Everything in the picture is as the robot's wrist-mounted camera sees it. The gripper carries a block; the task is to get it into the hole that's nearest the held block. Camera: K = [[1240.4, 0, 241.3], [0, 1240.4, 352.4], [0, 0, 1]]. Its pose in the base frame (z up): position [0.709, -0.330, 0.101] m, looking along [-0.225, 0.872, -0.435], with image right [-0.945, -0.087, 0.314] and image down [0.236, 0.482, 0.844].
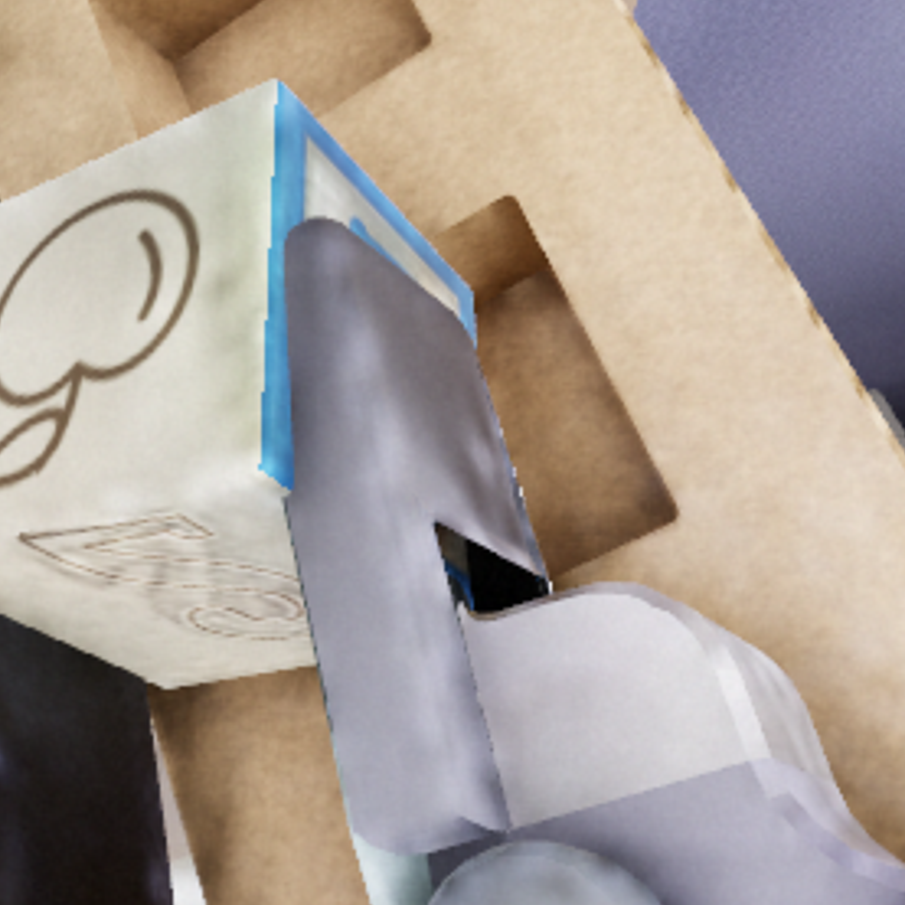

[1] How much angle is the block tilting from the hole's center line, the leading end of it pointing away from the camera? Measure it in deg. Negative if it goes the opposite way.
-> -12

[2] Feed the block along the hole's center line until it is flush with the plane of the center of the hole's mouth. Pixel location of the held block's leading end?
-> [350, 500]

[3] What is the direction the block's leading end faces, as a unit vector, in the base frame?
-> [-0.59, 0.76, 0.27]

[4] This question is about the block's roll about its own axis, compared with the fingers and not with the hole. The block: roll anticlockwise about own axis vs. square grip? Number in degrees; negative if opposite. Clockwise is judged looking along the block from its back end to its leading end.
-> -10

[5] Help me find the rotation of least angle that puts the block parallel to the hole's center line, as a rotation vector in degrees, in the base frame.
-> [-13, -9, -1]

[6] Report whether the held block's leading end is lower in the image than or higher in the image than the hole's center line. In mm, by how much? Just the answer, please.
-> Lower, 7.9 mm

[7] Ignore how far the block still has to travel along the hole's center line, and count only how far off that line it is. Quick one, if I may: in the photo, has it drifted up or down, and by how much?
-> Down, 7.9 mm

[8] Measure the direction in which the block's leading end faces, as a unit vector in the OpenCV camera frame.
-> [0.57, 0.46, 0.68]

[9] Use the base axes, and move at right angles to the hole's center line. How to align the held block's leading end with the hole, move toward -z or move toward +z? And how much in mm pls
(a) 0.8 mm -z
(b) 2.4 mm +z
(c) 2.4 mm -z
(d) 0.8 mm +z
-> c

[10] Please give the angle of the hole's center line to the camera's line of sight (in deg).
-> 24 degrees

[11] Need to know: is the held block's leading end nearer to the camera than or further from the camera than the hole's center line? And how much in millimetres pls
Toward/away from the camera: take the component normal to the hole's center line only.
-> Further, 3.9 mm

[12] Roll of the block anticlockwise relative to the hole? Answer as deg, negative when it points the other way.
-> -15

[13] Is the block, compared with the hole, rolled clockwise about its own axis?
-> Yes

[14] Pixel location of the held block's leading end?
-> [321, 490]

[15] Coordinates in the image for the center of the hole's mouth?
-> [424, 431]
